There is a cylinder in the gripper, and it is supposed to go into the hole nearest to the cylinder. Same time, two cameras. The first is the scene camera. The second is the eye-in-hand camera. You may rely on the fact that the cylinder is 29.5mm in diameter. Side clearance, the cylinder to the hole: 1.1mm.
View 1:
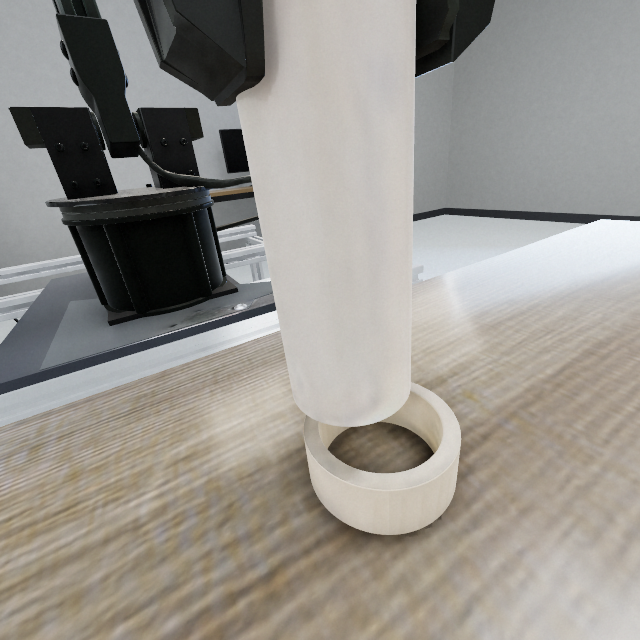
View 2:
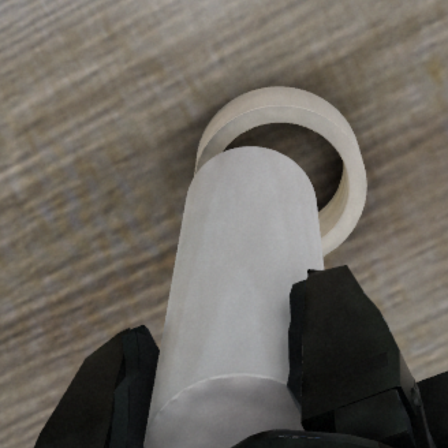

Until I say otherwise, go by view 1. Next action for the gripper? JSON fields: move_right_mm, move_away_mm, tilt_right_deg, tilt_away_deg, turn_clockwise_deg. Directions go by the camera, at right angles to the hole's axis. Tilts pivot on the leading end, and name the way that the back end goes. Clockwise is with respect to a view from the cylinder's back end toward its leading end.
{"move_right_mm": 6.9, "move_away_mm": 0.5, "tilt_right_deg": 1, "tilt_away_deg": 1, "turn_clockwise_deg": 0}
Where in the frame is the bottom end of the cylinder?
[350, 384]
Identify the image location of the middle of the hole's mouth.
[378, 420]
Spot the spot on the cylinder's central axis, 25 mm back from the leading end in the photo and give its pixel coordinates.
[342, 293]
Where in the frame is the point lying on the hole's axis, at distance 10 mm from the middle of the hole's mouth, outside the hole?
[377, 390]
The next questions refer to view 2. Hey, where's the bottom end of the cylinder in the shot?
[251, 207]
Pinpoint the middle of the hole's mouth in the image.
[280, 188]
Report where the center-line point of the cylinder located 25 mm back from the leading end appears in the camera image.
[249, 256]
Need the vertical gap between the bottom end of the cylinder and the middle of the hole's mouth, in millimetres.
13
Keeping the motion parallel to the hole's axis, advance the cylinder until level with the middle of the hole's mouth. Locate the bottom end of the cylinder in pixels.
[251, 186]
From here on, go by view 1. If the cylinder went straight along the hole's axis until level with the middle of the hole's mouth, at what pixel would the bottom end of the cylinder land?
[353, 422]
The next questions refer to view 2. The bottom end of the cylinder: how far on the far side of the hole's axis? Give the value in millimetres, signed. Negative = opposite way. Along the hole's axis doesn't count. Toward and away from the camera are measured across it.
-1
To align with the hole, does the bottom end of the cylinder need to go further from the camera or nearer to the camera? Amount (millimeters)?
1 mm further
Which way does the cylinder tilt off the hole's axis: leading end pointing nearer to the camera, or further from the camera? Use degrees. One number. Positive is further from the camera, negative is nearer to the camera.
-1
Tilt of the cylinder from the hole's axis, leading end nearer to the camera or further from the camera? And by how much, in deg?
1° nearer
